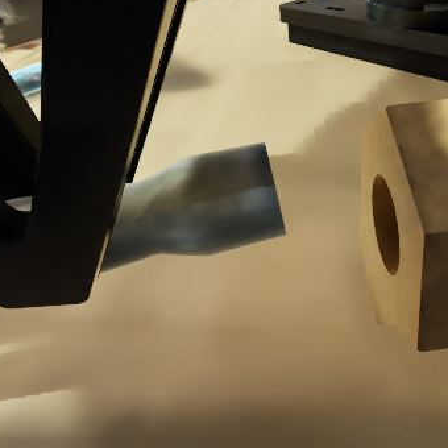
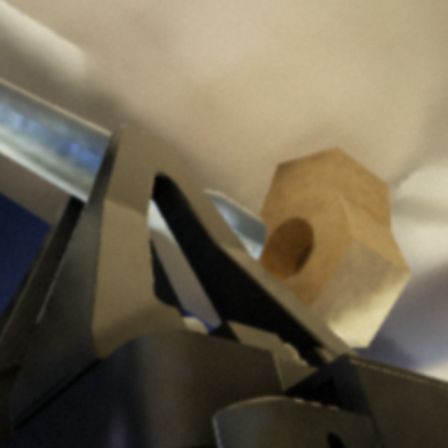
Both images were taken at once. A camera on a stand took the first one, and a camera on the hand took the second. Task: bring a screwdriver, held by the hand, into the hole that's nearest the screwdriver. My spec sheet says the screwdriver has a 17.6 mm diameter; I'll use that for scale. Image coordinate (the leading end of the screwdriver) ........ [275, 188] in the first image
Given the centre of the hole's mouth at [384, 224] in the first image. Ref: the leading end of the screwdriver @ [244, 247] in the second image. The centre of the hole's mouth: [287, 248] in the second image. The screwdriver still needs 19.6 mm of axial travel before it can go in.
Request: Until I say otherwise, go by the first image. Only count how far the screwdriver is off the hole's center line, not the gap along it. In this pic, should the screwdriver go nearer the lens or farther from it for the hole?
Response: Farther
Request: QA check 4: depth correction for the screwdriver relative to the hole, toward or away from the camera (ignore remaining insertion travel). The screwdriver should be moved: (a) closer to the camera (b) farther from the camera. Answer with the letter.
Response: b
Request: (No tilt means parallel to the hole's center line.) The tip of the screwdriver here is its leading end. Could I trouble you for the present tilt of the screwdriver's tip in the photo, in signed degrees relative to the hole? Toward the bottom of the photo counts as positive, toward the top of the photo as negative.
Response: -6°
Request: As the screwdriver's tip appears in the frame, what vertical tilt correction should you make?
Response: Tip tilted down
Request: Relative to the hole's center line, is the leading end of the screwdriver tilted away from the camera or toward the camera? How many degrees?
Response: away, 1 degree
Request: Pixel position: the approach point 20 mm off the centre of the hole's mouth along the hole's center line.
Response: [279, 237]
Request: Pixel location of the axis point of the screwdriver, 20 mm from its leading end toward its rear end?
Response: [162, 215]
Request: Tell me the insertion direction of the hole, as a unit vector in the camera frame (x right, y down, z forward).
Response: [0.99, -0.12, 0.05]
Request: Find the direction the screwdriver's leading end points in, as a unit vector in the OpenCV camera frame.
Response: [0.97, -0.23, 0.07]
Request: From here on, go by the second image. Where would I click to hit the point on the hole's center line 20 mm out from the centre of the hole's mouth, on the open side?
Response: [236, 218]
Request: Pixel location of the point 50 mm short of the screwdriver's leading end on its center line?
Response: [75, 155]
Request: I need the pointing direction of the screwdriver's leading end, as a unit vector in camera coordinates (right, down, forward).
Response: [0.79, 0.46, 0.41]
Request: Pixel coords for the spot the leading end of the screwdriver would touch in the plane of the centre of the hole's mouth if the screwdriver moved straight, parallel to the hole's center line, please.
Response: [295, 276]
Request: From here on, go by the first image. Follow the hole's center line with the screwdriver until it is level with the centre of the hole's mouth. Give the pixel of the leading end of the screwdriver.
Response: [384, 175]
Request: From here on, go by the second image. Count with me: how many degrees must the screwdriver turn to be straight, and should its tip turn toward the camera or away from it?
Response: 6 degrees, away from the camera.
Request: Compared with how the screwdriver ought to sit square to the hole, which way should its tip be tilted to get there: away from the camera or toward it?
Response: Away from the camera
